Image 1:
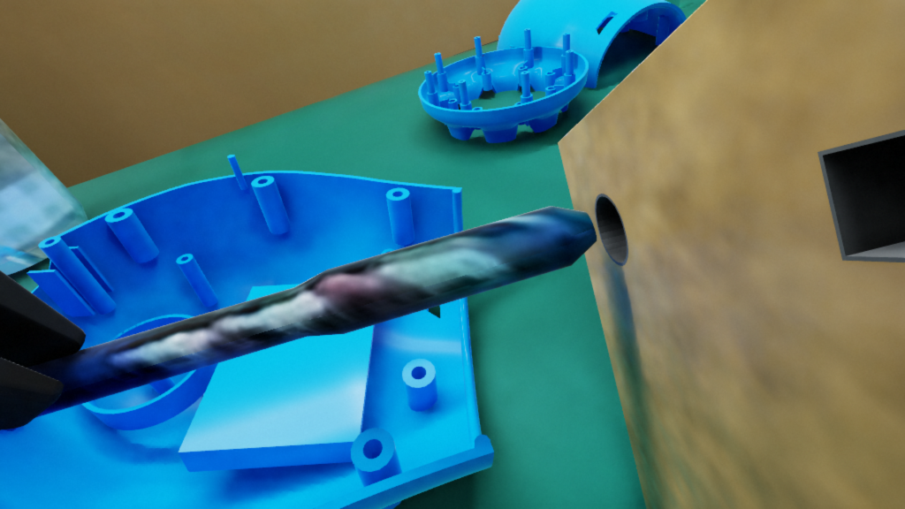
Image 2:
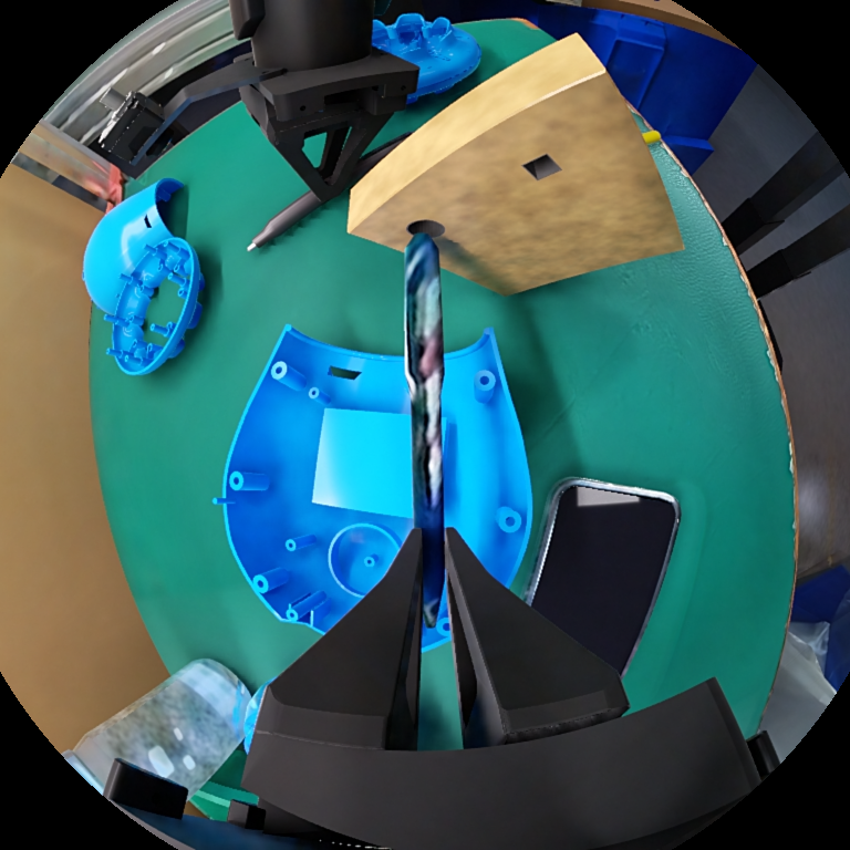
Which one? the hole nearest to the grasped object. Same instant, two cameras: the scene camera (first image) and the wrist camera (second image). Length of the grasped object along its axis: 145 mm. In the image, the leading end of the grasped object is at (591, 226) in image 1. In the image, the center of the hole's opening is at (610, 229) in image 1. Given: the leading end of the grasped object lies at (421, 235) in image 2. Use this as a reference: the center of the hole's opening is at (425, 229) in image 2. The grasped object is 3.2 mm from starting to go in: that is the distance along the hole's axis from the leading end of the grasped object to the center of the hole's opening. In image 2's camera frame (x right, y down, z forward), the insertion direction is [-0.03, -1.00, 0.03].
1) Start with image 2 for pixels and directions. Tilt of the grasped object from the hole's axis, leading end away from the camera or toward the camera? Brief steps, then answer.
If it were straight, the grasped object would be seen about 56° from end-on
It's seen about 60° from end-on
Its rear end leans 60 - 56 = 4° away from the camera, so its leading end points toward the camera
Final answer: toward

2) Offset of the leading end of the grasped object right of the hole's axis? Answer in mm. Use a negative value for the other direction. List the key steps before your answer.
Leading end at (421, 235), hole at (425, 229)
Gap along the axis ≈ 3.2 mm
Pushed straight in, it lands at (421, 228)
Its miss has a component of 4.2 px left
Scale that way ≈ 2.78 px/mm
Offset = 4.2 / 2.78 = 1.5 mm
Final answer: -1.5

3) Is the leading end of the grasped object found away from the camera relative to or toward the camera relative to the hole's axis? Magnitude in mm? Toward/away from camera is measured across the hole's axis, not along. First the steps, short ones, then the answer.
Image 2: leading end at (421, 235), hole at (425, 229)
Image 1: leading end at (591, 226), hole at (610, 229)
Let g be the gap along the axis, d the offset away from image 2's camera, and s the offset to the right in image 2
s ≈ -1.5 mm
In image 2 it looks 2.4 mm out along the axis: 0.82 g + 0.57 d = 2.4
In image 1 it looks -1.4 mm across the axis (down is positive): 0.64 d + 0.77 s = -1.4
Solving: g = 3.2 mm, d = -0.4 mm
Final answer: toward, 0.4 mm
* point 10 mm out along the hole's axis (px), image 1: (558, 242)
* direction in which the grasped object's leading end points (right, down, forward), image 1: [0.96, -0.28, -0.05]
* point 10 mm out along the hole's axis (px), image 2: (426, 251)
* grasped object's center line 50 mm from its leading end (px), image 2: (425, 371)
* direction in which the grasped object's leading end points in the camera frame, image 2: [-0.02, -1.00, -0.04]
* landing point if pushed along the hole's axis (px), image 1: (607, 222)
